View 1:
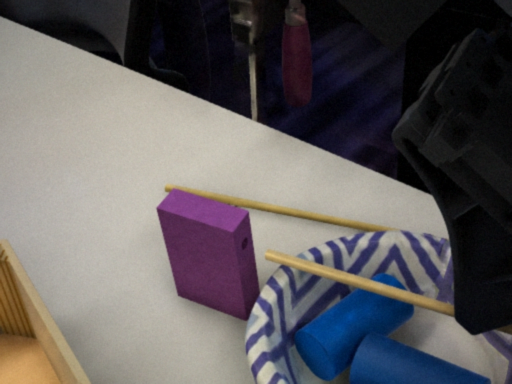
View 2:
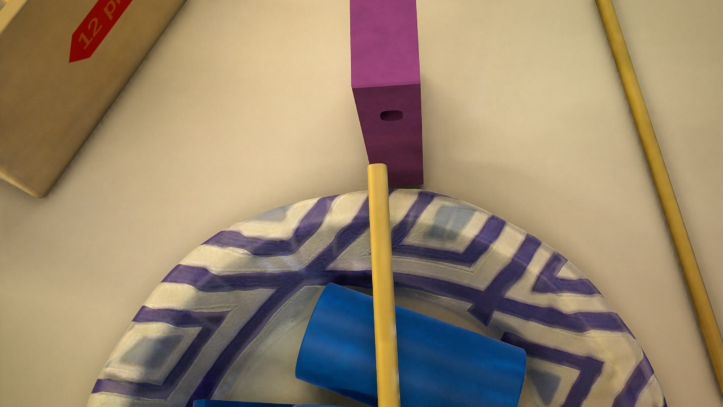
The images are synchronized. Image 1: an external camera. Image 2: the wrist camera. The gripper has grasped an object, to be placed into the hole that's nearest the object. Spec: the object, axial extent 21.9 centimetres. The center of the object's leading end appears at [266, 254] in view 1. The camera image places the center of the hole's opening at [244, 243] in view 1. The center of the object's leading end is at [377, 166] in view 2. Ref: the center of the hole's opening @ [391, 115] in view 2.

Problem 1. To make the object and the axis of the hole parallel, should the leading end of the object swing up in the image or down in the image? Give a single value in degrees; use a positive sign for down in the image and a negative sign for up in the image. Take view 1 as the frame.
-1
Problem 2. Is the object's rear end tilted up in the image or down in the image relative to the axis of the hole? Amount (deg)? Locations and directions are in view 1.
1 degree up
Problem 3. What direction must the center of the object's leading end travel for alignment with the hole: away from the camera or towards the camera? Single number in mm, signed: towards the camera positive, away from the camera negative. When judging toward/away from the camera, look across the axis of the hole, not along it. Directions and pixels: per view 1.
-4.7
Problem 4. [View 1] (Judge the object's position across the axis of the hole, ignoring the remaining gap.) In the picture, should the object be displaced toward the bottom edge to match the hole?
No
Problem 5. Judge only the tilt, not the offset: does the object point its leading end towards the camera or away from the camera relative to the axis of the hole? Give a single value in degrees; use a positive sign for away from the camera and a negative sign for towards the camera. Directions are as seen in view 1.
-1
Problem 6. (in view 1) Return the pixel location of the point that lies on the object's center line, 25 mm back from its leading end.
[311, 267]
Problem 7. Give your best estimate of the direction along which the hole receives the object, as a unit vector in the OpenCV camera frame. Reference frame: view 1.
[-0.88, -0.25, 0.41]
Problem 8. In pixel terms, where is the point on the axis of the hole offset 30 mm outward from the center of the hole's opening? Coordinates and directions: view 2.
[395, 223]
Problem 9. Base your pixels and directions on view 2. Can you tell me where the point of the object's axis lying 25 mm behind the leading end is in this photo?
[381, 261]
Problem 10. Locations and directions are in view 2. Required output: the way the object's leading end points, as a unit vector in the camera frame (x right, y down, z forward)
[-0.04, -0.94, 0.33]
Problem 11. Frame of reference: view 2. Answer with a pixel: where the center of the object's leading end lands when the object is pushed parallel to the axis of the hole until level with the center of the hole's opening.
[375, 112]
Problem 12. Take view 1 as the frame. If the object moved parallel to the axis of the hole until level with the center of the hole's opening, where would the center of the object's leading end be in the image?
[240, 245]
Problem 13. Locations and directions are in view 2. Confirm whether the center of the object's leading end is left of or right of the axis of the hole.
left
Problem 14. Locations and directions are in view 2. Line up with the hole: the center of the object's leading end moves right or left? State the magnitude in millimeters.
4.3 mm right
